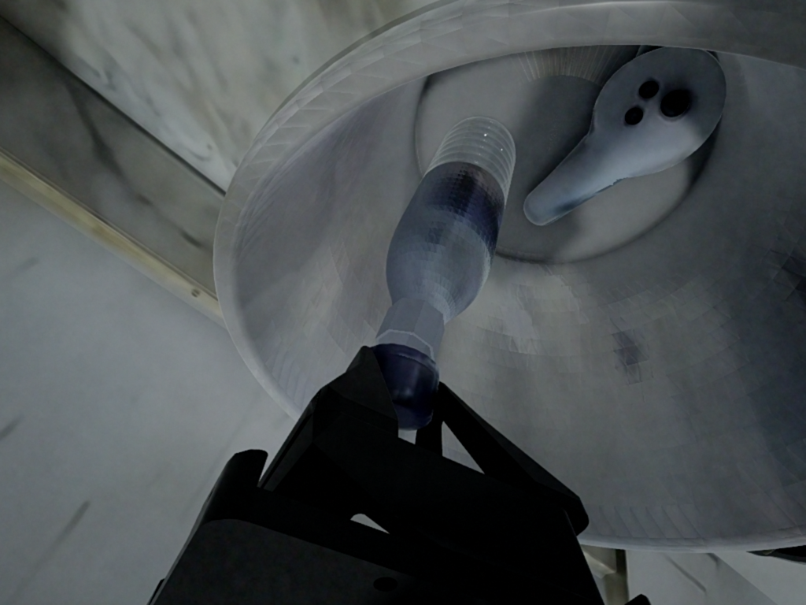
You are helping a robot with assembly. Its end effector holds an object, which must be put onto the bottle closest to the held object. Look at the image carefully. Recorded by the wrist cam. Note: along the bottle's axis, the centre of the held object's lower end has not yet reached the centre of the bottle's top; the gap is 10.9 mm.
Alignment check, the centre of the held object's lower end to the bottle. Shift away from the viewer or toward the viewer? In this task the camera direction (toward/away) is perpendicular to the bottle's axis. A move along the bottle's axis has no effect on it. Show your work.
Leading end at (401, 363), bottle at (405, 350)
Gap along the axis ≈ 10.9 mm
Pushed straight on, it lands at (408, 344)
Its miss has a component of 7.2 px toward the viewer
Scale that way ≈ 1.32 px/mm
Offset = 7.2 / 1.32 = 5.5 mm
Answer: Away

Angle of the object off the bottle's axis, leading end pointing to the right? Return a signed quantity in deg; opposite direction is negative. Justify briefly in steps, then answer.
Leading end at (401, 363)
10 mm back along its center line: (396, 383)
If it were straight, that would be at (394, 382)
The difference has a component of 2.1 px to the right
At about 2.41 px/mm, that's 2.1 / 2.41 = 0.9 mm
Its tail end leans asin(0.9 / 10) = 5° that way, so its leading end points to the left
Answer: -5

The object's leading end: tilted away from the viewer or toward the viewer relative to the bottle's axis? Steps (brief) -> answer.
If it were straight, the object would be seen about 56° from end-on
It's seen about 60° from end-on
Its tail end leans 60 - 56 = 4° away from the viewer, so its leading end points toward the viewer
Answer: Toward
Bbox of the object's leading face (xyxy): [364, 340, 439, 383]
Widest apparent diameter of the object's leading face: 77 px
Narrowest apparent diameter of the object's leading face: 39 px
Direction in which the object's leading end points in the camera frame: [0.22, -0.75, 0.62]
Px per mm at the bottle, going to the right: 2.2
